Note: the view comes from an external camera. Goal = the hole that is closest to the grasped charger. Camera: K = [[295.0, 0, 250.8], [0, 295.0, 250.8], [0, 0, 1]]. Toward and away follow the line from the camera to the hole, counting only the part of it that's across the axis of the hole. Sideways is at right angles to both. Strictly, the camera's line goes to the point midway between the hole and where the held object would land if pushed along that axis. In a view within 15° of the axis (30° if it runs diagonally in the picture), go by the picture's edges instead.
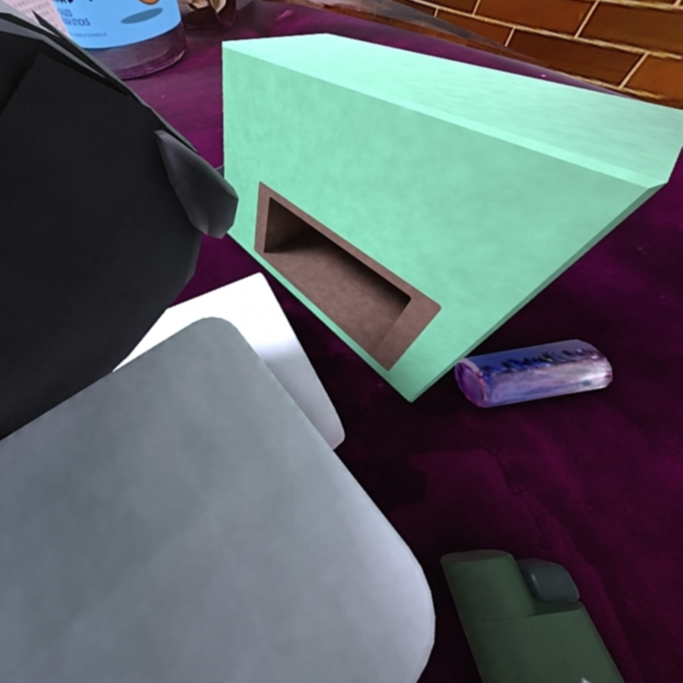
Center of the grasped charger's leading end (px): x=296, y=430
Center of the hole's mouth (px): x=319, y=269
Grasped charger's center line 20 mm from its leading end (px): x=190, y=529
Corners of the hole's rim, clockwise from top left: x=269, y=196, x=412, y=297, x=374, y=351, x=263, y=253
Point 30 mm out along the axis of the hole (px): x=229, y=327
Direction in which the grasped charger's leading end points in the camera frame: [0.80, -0.44, 0.41]
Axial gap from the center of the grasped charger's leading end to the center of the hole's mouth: 33.6 mm
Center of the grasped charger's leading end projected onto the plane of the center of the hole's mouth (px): x=404, y=326
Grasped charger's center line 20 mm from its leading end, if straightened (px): x=190, y=532

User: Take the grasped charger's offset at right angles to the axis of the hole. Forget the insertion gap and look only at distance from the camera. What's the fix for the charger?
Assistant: Move it away from the camera.

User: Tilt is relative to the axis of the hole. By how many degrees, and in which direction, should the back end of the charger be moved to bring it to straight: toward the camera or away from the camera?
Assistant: 5°, toward the camera

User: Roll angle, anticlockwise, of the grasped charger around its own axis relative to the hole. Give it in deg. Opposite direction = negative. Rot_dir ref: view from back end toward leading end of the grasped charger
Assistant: -1

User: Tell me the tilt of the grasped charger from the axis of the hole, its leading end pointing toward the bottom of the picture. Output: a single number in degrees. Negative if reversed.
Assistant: 0
